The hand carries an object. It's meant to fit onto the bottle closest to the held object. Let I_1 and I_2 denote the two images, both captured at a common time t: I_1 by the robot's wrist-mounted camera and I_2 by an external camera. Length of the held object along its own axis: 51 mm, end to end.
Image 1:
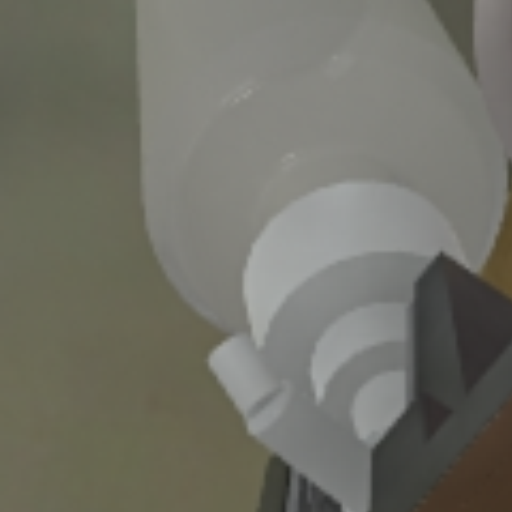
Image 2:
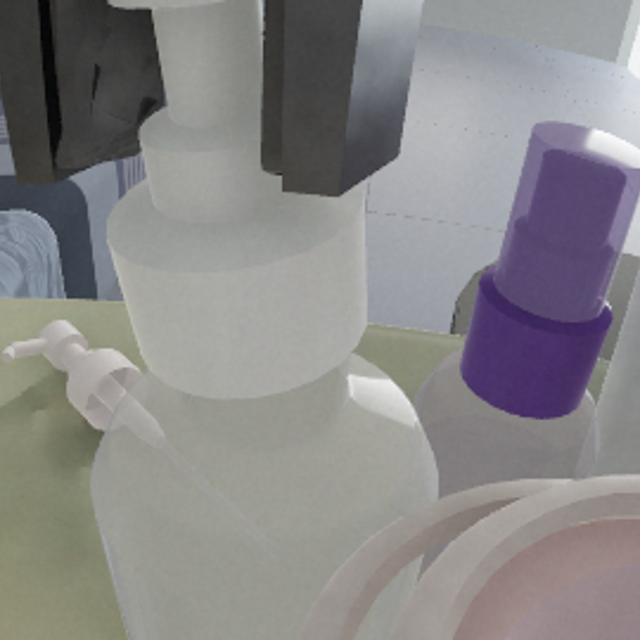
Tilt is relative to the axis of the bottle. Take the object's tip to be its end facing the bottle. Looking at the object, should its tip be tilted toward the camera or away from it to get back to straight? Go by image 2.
toward

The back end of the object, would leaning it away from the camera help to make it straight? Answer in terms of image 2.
Yes

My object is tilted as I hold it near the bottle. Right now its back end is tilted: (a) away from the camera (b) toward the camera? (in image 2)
b

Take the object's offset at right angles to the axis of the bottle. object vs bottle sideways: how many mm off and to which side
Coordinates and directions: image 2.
2 mm, left

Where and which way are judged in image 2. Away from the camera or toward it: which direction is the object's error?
Toward the camera.

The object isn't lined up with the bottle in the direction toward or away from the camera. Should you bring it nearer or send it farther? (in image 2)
Farther

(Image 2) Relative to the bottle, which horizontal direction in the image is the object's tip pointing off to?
Right
